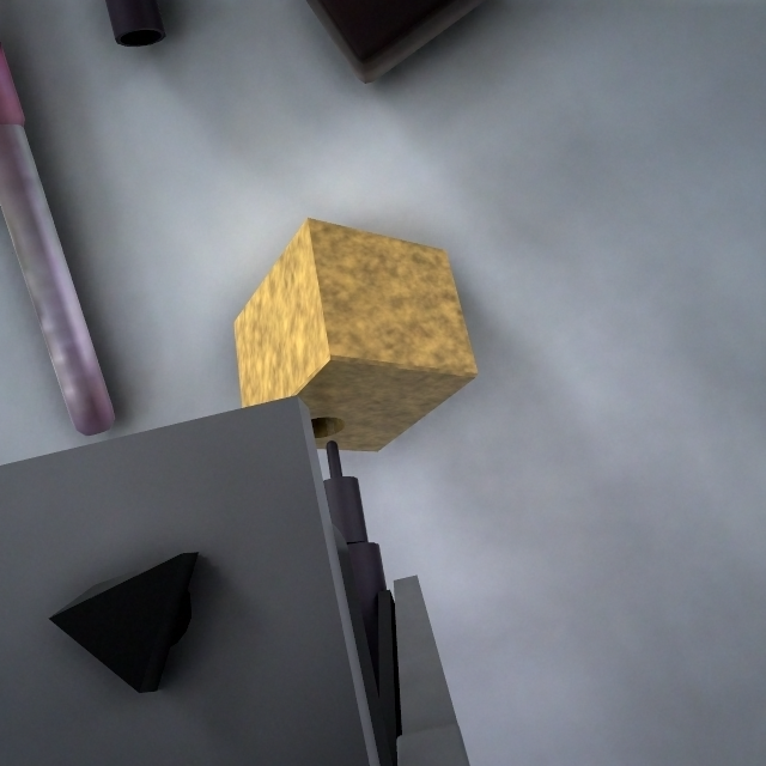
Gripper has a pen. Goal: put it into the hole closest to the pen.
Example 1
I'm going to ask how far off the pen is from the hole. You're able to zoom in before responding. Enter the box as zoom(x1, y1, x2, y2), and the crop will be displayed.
zoom(240, 360, 410, 530)
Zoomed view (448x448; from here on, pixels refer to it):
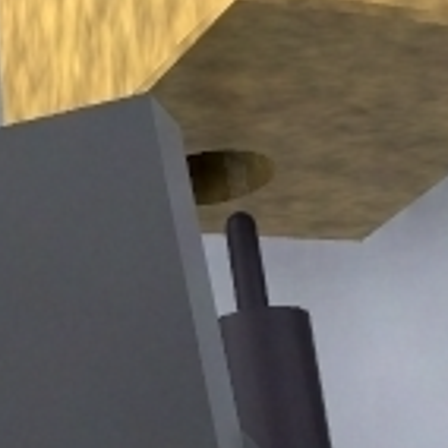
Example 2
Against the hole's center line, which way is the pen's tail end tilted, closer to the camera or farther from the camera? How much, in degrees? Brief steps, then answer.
If it were straight, the pen would be seen about 69° from end-on
It's seen about 70° from end-on
Its tail end leans 70 - 69 = 1° farther from the camera, so its leading end points closer to the camera
So: 1° farther
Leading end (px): (238, 212)
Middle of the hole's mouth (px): (208, 178)
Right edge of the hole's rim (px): (276, 168)
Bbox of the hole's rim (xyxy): [139, 149, 275, 206]
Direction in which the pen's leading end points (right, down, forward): [-0.17, -0.90, 0.40]
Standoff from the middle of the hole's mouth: 2.9 mm
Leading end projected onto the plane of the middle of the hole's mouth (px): (232, 175)
